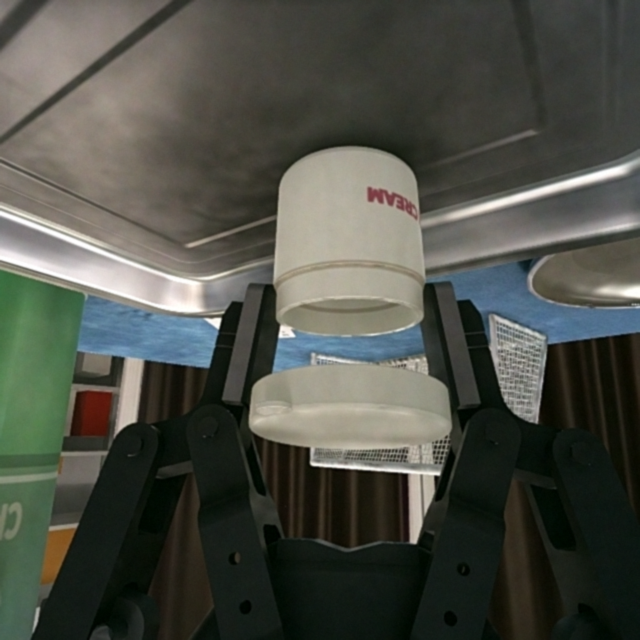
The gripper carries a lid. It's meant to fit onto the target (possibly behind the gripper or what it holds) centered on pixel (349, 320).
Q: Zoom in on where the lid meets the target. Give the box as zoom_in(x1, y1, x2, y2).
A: zoom_in(210, 210, 560, 560)
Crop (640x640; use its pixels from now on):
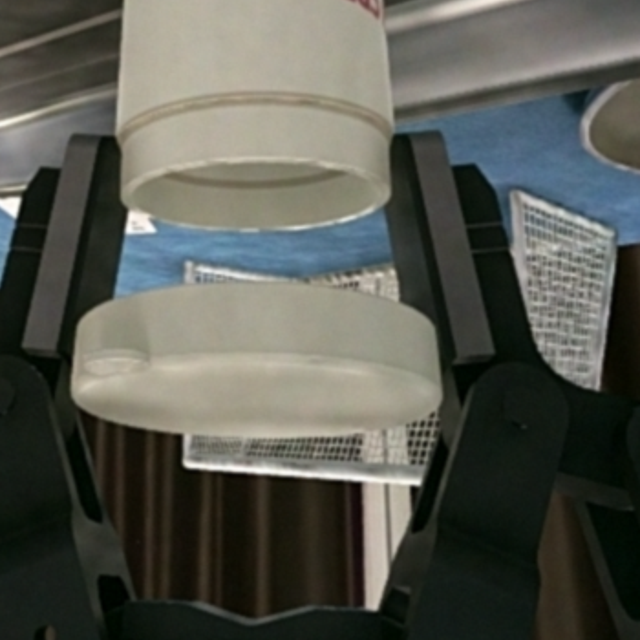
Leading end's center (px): (253, 339)
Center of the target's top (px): (254, 201)
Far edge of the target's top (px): (254, 231)
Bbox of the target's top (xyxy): [120, 158, 391, 231]
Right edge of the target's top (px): (390, 199)
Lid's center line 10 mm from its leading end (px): (253, 406)
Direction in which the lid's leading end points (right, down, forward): [0.03, -0.90, 0.43]
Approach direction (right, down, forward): [0.01, -0.96, 0.27]
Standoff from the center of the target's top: 24 mm
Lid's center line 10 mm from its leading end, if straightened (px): (254, 407)
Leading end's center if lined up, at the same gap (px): (256, 344)
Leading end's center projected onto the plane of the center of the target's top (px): (251, 187)
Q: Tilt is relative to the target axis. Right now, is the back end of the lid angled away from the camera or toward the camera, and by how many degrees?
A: Toward the camera, 10 degrees
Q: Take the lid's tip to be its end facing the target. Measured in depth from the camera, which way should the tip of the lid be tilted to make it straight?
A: Toward the camera
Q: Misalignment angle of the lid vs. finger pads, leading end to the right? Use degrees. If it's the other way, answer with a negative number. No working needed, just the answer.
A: 0
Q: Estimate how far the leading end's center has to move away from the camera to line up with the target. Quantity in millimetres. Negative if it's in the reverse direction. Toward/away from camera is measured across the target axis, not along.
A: 8
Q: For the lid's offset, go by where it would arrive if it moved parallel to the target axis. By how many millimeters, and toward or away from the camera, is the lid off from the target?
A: 8 mm toward the camera.
